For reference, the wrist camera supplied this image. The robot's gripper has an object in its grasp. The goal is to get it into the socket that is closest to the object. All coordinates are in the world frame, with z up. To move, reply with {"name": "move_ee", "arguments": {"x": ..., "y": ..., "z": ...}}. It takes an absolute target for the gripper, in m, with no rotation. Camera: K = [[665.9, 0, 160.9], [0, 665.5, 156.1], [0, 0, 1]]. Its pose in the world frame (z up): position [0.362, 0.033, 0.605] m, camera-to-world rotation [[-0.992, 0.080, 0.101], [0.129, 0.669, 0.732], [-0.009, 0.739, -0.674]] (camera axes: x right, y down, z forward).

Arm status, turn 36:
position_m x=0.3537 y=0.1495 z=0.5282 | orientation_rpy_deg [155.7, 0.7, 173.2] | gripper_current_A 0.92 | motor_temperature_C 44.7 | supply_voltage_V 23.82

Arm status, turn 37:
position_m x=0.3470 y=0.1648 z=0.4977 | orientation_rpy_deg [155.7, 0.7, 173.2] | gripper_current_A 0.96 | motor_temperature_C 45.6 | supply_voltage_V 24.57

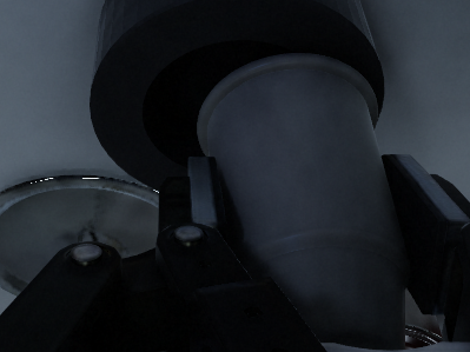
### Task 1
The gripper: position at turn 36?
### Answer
x=0.3537 y=0.1495 z=0.5282
